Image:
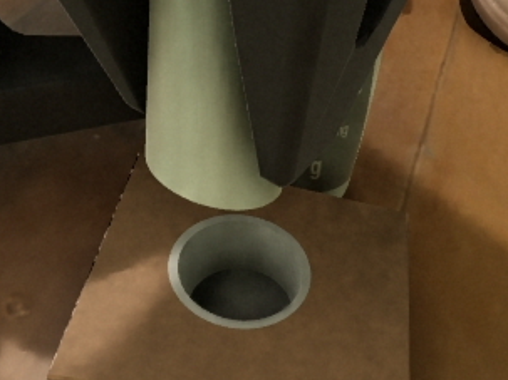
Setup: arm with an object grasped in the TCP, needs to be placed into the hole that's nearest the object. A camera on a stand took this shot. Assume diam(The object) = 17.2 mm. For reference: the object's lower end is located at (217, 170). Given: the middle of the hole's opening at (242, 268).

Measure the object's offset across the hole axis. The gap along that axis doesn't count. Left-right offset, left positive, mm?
3.5 mm
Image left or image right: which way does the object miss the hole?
Image left
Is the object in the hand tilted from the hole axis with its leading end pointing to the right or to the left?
left
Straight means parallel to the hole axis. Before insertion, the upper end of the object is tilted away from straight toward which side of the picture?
Right
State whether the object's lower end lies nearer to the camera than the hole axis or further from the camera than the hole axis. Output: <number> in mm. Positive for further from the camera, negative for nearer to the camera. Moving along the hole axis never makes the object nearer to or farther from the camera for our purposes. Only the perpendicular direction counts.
-2.6
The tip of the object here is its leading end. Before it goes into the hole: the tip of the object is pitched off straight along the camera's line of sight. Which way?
Toward the lens
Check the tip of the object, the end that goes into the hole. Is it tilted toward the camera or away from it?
Toward the camera
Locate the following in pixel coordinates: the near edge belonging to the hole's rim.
(243, 320)
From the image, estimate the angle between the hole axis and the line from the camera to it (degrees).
38
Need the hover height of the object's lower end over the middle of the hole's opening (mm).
23.6
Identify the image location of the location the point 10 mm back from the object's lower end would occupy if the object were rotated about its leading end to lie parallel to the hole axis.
(213, 92)
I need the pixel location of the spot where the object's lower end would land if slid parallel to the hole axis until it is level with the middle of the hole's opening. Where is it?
(223, 278)
